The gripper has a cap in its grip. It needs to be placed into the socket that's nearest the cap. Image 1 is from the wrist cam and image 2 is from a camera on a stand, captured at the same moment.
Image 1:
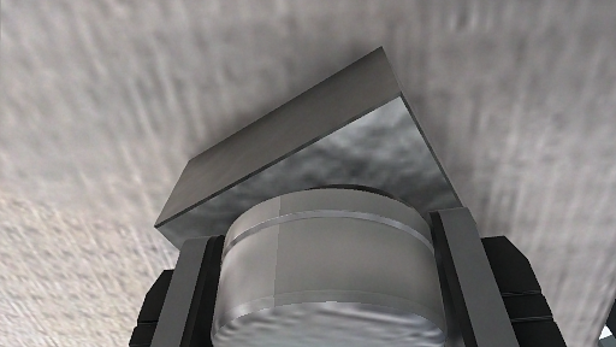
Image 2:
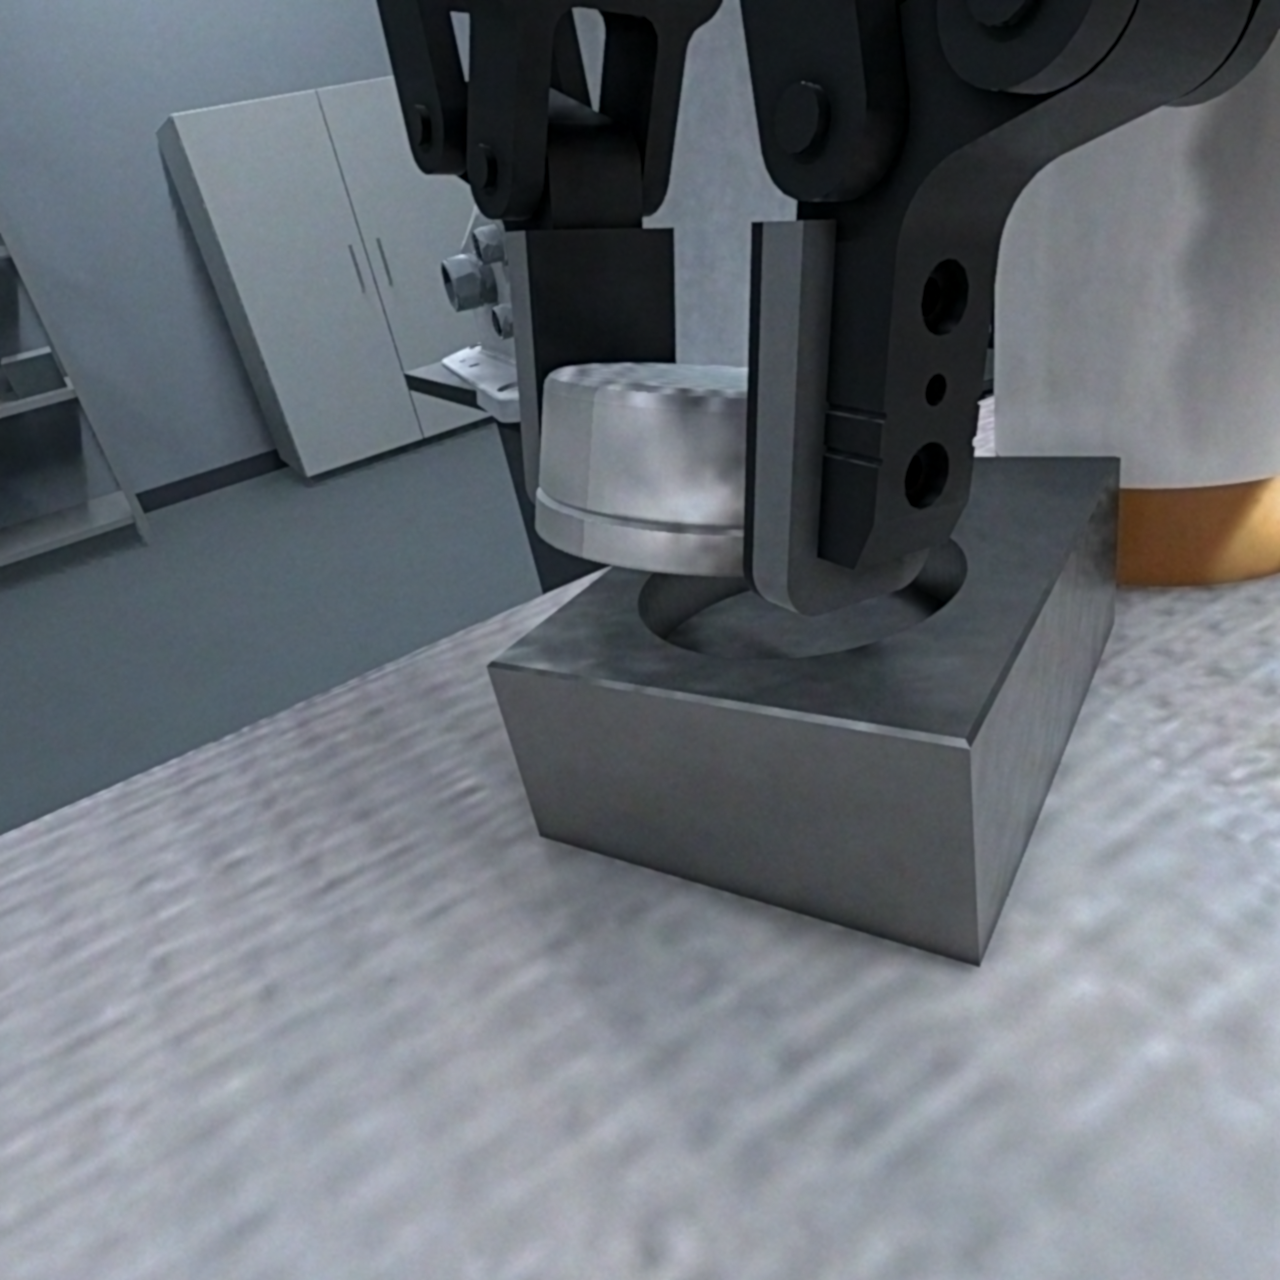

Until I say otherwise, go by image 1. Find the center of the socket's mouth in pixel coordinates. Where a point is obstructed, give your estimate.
[340, 259]

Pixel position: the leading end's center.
[327, 252]

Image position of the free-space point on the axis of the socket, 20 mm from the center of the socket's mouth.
[344, 330]

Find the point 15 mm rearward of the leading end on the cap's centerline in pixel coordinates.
[330, 327]

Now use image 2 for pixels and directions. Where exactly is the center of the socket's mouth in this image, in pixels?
[796, 576]

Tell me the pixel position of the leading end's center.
[697, 531]

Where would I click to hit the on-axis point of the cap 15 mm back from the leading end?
[705, 410]

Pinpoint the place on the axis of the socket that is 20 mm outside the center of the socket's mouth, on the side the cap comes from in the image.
[778, 439]

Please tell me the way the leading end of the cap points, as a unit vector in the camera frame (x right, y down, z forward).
[-0.04, 0.94, 0.34]

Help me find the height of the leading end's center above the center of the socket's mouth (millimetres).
13.1 mm

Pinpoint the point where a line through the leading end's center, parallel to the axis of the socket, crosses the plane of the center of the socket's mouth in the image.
[714, 622]

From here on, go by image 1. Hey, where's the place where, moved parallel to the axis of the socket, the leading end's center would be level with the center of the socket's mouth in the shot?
[327, 210]

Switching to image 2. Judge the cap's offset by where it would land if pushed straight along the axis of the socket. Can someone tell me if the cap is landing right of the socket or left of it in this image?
It's landing left of it.

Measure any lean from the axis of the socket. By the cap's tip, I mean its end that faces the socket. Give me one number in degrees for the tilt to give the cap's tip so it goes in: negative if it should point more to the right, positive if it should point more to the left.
-13°

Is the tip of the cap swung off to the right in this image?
No.

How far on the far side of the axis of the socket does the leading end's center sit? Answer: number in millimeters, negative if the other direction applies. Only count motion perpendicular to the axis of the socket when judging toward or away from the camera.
-10.2

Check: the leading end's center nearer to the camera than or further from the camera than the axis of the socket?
nearer

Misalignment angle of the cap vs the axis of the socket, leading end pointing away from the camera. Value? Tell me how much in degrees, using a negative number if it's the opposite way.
-8

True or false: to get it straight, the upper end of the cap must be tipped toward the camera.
True

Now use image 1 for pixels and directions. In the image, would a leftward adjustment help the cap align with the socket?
No

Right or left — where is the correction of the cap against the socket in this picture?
Right

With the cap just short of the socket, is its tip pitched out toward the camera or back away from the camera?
Out toward the camera

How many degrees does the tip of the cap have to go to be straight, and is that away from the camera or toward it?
16°, away from the camera
